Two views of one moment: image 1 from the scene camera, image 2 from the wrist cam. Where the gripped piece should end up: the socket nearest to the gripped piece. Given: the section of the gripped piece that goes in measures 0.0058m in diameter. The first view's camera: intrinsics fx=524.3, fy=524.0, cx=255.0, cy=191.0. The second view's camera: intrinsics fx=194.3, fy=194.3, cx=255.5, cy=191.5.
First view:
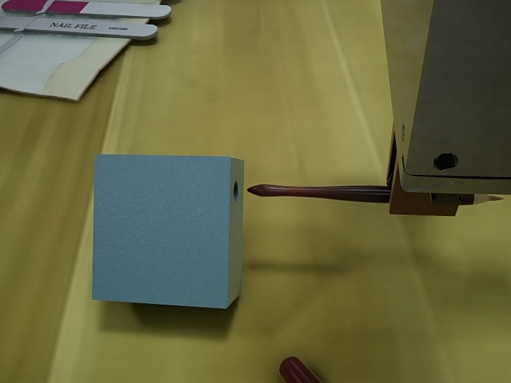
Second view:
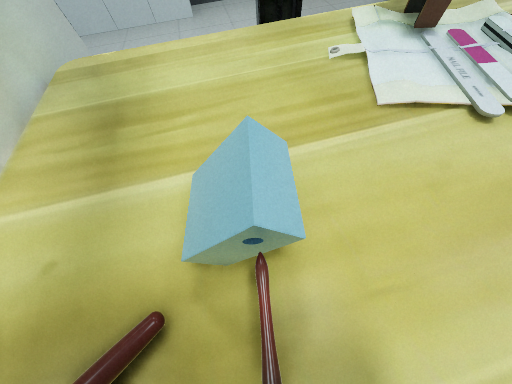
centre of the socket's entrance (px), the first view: [235, 191]
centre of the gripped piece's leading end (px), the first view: [246, 189]
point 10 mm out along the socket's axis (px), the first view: [257, 192]
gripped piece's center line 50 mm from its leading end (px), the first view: [358, 193]
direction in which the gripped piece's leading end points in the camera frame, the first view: [-0.99, -0.03, 0.13]
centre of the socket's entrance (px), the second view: [253, 241]
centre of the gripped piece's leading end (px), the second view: [260, 251]
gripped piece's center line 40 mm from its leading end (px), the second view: [270, 370]
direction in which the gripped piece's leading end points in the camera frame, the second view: [-0.08, -0.86, 0.50]
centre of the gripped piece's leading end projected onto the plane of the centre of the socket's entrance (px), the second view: [259, 241]
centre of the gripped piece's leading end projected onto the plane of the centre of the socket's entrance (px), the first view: [237, 189]
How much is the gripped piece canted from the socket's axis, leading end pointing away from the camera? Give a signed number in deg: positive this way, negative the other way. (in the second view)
-1
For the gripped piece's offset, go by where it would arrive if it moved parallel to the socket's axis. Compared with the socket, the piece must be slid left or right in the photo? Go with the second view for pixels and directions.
Left
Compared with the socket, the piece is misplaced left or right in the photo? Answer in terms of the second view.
Right
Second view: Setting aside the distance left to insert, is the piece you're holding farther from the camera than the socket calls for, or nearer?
Farther
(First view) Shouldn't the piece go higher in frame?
No
